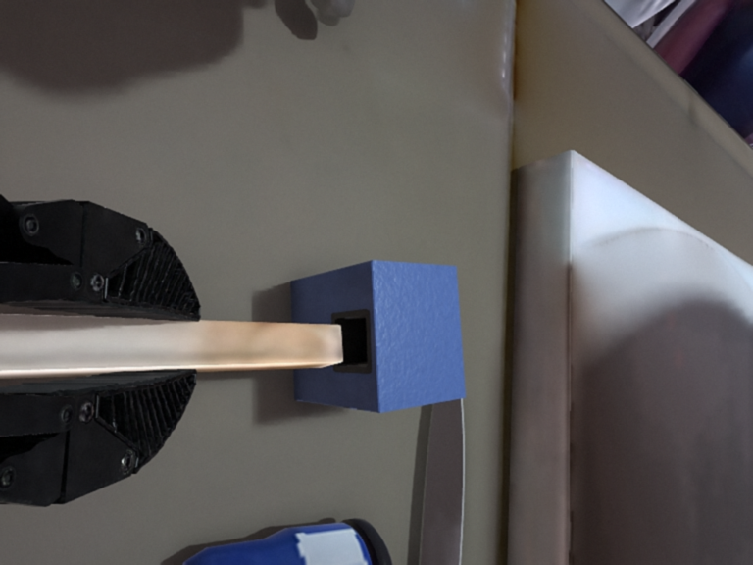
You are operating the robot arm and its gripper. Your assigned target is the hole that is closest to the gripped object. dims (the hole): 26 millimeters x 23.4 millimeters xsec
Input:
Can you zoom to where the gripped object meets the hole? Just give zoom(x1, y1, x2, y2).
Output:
zoom(160, 200, 410, 450)
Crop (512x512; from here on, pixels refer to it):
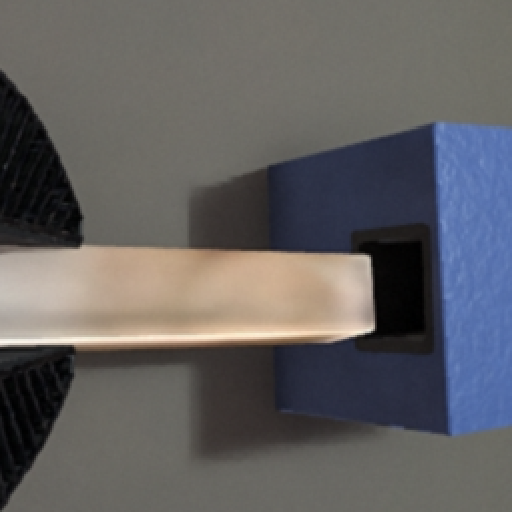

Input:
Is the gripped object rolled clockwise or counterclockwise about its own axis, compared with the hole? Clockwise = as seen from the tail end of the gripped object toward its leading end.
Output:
Counterclockwise

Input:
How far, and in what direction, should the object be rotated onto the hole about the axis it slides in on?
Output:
9 degrees clockwise

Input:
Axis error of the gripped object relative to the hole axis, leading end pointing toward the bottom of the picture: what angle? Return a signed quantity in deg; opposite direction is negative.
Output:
3

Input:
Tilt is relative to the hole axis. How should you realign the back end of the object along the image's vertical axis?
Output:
Tilt it down

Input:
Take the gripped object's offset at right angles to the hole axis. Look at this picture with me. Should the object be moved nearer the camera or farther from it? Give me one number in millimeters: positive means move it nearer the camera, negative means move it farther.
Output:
+7 mm

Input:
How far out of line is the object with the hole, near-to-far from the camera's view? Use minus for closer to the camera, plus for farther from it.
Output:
+7 mm
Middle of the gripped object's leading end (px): [352, 299]
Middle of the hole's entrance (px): [390, 289]
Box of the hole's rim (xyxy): [357, 235, 426, 341]
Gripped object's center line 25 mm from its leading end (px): [255, 299]
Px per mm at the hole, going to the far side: 2.5
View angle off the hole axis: 55 deg
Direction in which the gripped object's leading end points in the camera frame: [0.79, 0.08, 0.61]

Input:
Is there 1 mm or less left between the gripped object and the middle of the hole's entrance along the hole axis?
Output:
No
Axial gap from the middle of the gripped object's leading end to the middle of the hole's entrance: 6 mm
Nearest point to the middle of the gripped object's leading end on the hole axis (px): [367, 291]
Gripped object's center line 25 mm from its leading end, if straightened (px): [255, 305]
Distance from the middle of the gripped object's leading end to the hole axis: 7 mm
